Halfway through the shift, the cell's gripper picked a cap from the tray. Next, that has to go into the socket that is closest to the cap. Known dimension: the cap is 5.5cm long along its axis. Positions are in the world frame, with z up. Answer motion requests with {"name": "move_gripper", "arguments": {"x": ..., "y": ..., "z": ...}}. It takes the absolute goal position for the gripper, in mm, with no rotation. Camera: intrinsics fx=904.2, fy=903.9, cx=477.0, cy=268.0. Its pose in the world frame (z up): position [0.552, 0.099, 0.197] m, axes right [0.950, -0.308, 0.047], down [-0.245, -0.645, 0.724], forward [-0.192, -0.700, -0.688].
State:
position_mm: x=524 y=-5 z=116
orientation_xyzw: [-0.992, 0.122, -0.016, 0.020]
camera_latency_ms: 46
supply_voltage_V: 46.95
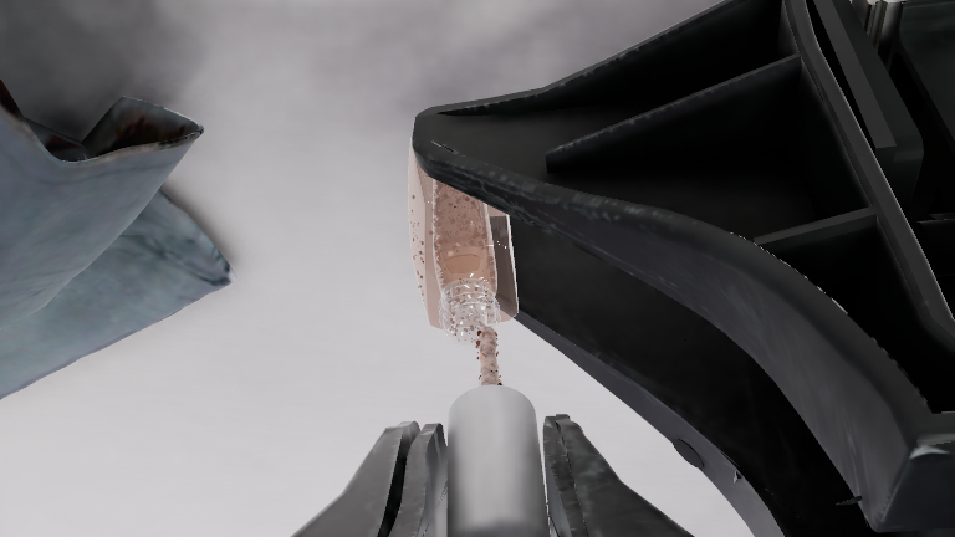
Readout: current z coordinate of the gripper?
116 mm

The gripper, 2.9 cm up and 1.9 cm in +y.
{"name": "move_gripper", "arguments": {"x": 524, "y": 14, "z": 145}}

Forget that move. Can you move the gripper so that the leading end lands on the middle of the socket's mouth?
{"name": "move_gripper", "arguments": {"x": 520, "y": -7, "z": 113}}
